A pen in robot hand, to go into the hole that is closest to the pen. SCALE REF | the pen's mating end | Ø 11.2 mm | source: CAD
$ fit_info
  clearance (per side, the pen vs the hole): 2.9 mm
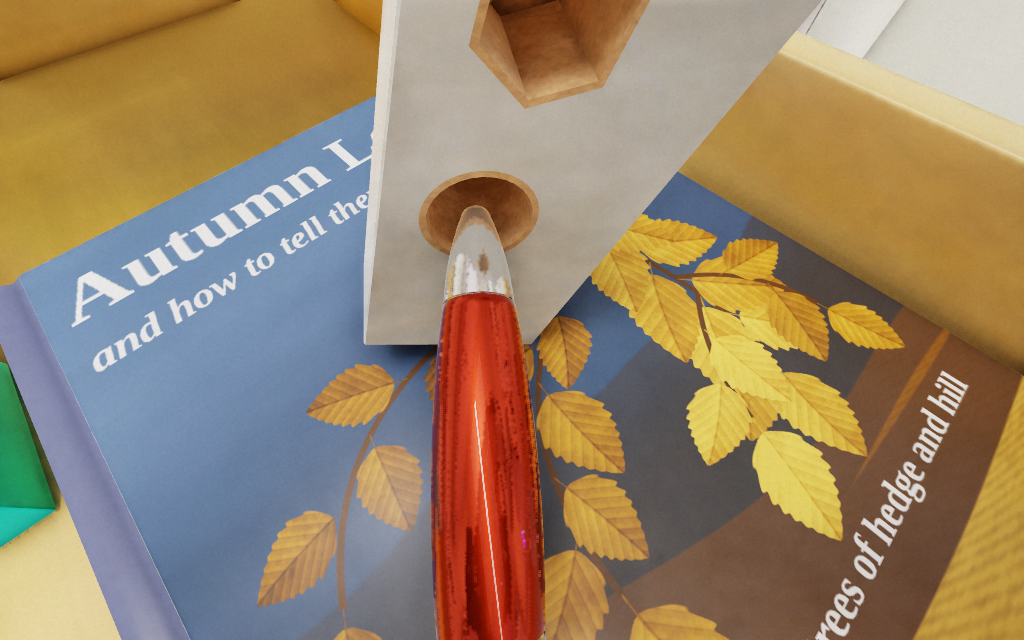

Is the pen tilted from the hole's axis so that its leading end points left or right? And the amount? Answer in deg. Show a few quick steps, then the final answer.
Leading end at [475, 211]
50 mm back along its center line: [490, 596]
If it were straight, that would be at [550, 615]
The difference has a component of 62.7 px left
At about 9.89 px/mm, that's 62.7 / 9.89 = 6.3 mm
Its rear end leans asin(6.3 / 50) = 7° that way, so its leading end points right
Final answer: right, 7 degrees
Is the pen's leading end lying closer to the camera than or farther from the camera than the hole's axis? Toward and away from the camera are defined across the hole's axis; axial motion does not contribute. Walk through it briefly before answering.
Leading end at [475, 211], hole at [480, 220]
Gap along the axis ≈ 0.6 mm
Pushed straight in, it lands at [475, 208]
Its miss has a component of 12.4 px closer to the camera
Scale that way ≈ 4.66 px/mm
Offset = 12.4 / 4.66 = 2.7 mm
Final answer: closer
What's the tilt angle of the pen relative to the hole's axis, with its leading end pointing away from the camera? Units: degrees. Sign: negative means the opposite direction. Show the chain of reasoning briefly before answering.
If it were straight, the pen would be seen about 46° from end-on
It's seen about 57° from end-on
Its rear end leans 57 - 46 = 11° farther from the camera, so its leading end points closer to the camera
Final answer: -11
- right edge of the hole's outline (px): [532, 211]
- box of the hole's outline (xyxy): [425, 177, 532, 254]
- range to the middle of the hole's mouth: 6.4 cm
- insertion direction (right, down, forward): [-0.18, -0.86, 0.47]
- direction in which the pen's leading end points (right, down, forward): [-0.06, -0.95, 0.30]
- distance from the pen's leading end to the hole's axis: 2.7 mm
